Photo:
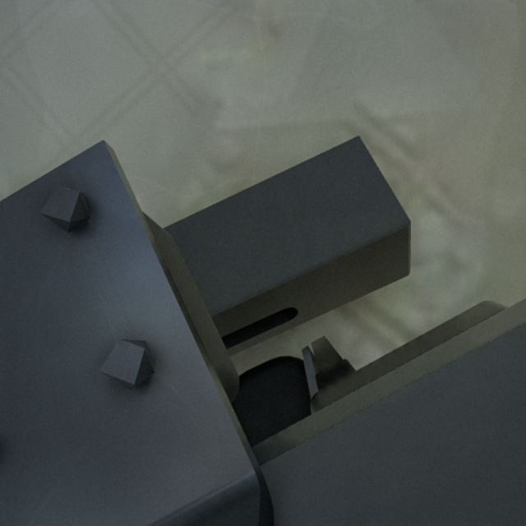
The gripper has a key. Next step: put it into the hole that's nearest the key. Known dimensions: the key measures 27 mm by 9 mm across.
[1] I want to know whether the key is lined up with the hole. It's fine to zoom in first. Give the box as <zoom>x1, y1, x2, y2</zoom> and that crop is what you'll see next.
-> <zoom>160, 270, 340, 450</zoom>
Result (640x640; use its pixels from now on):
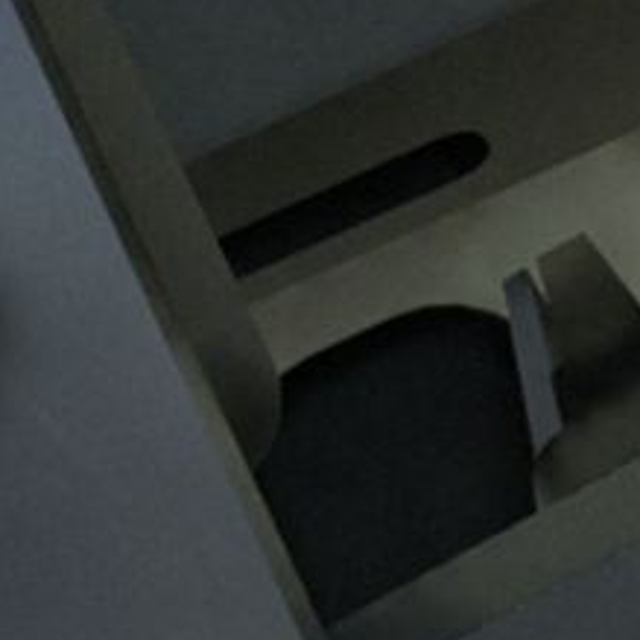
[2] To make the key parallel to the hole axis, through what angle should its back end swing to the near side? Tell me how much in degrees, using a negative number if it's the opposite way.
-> 5
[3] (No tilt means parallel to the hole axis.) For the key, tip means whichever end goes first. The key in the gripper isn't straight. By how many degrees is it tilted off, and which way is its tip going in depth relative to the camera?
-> 5°, tip toward the camera
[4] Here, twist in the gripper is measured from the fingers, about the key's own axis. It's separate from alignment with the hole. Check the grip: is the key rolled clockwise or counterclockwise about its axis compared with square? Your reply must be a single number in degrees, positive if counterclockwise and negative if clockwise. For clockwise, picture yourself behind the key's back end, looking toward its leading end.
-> -5
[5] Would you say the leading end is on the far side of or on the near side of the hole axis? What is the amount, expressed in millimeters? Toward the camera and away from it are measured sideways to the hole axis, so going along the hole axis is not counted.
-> Far side, 7.6 mm
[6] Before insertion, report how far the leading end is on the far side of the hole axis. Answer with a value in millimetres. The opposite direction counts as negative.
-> 7.6
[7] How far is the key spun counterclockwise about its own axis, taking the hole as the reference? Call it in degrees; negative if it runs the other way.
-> -4
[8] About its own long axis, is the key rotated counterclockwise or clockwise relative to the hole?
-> Clockwise
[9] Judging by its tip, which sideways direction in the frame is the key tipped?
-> Left
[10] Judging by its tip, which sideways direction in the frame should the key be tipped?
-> Right
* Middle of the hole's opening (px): (318, 218)
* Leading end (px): (354, 336)
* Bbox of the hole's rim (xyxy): [145, 132, 490, 299]
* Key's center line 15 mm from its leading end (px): (434, 522)
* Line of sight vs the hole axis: 69 deg
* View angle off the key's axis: 78 deg
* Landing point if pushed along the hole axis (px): (323, 253)
